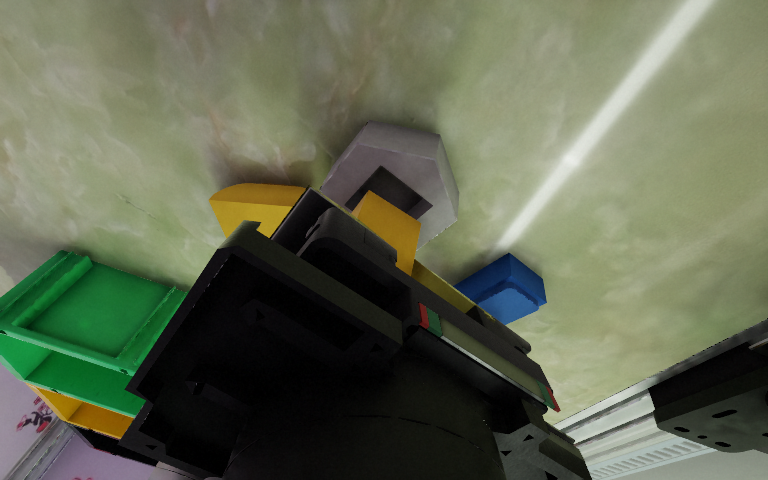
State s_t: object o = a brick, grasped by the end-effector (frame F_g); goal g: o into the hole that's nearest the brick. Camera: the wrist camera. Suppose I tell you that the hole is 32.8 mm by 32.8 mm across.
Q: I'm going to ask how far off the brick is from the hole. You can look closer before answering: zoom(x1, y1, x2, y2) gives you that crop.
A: zoom(250, 130, 450, 330)
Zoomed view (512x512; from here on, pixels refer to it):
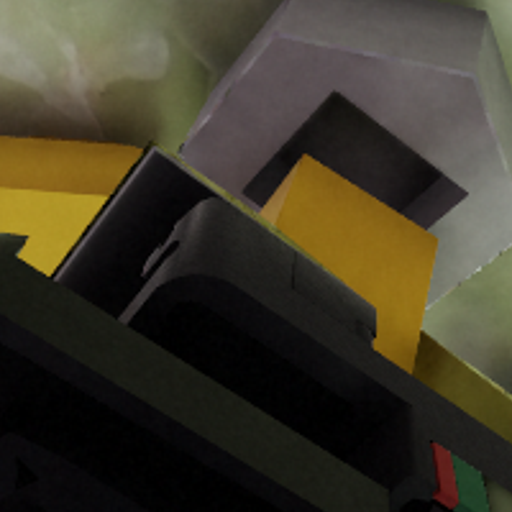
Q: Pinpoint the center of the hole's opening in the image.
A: (351, 193)
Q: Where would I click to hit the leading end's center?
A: (332, 244)
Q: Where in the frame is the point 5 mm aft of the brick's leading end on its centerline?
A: (326, 260)
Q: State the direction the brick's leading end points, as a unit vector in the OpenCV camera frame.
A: [0.20, -0.66, 0.72]
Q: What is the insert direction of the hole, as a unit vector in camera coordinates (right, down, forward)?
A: [0.19, -0.67, 0.72]
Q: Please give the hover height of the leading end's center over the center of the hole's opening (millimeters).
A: 2.6 mm
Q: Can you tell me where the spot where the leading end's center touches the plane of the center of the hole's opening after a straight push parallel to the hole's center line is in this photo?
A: (334, 236)
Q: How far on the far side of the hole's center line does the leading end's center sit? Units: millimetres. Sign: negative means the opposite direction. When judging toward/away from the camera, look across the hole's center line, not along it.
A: 12.1
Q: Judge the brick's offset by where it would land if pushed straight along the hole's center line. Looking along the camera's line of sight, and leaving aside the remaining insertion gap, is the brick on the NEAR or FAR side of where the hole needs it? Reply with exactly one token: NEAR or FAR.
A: FAR
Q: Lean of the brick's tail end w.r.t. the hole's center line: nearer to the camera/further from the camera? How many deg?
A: 0°
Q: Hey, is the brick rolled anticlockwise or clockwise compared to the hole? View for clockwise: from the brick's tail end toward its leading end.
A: anticlockwise
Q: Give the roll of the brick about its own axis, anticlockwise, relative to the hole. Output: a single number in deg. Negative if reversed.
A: 5
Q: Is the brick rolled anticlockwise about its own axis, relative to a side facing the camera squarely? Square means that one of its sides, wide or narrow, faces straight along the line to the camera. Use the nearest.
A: no
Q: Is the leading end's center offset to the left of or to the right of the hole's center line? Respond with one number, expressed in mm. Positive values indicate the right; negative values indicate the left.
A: -0.6
